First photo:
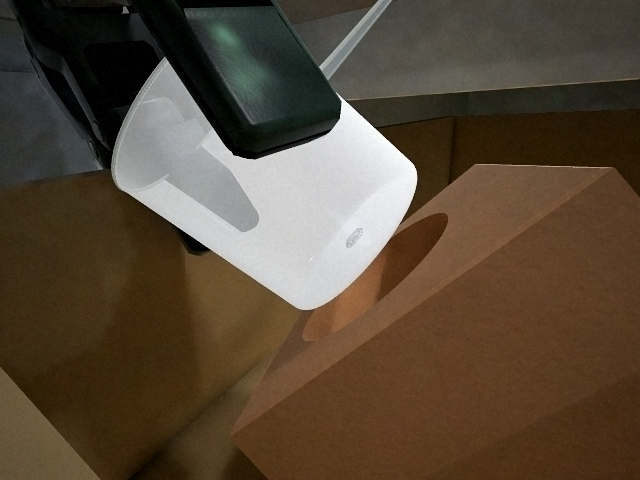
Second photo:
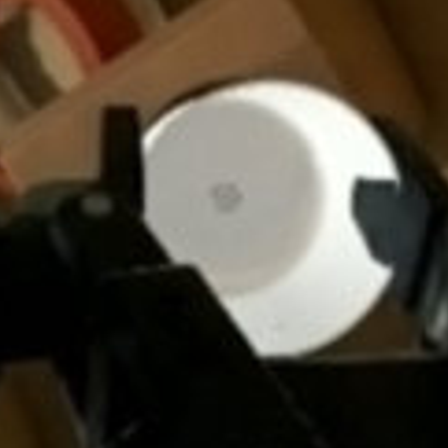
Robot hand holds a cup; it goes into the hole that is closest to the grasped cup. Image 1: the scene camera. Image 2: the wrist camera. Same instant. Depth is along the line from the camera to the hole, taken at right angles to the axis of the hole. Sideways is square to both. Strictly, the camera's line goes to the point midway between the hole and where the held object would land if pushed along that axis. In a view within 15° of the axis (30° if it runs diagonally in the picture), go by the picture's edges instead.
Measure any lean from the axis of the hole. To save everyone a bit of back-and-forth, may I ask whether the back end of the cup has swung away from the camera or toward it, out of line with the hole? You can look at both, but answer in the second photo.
Toward
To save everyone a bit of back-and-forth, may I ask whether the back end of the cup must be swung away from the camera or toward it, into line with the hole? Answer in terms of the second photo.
Away
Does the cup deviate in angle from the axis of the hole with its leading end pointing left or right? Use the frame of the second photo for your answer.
left
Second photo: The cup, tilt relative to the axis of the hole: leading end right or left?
left
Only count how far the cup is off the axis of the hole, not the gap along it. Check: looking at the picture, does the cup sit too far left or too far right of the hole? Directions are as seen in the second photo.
Too far left
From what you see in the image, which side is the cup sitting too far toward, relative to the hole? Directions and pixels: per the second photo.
The left
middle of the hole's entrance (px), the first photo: [370, 273]
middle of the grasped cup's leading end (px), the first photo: [356, 239]
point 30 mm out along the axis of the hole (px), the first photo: [293, 186]
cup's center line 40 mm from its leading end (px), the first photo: [224, 134]
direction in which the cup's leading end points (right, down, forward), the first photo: [0.78, 0.60, 0.18]
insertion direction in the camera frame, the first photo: [0.66, 0.75, 0.03]
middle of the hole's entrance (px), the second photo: [234, 179]
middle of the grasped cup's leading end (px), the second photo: [225, 197]
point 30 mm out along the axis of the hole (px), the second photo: [259, 225]
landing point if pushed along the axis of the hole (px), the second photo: [218, 184]
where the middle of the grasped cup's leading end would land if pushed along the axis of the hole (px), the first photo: [380, 267]
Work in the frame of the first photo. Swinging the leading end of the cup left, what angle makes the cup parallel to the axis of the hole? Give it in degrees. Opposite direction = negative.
10
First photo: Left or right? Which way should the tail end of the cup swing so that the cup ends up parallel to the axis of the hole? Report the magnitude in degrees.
right, 10 degrees
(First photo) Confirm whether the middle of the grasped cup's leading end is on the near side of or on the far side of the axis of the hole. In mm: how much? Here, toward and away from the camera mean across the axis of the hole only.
near side, 2.0 mm
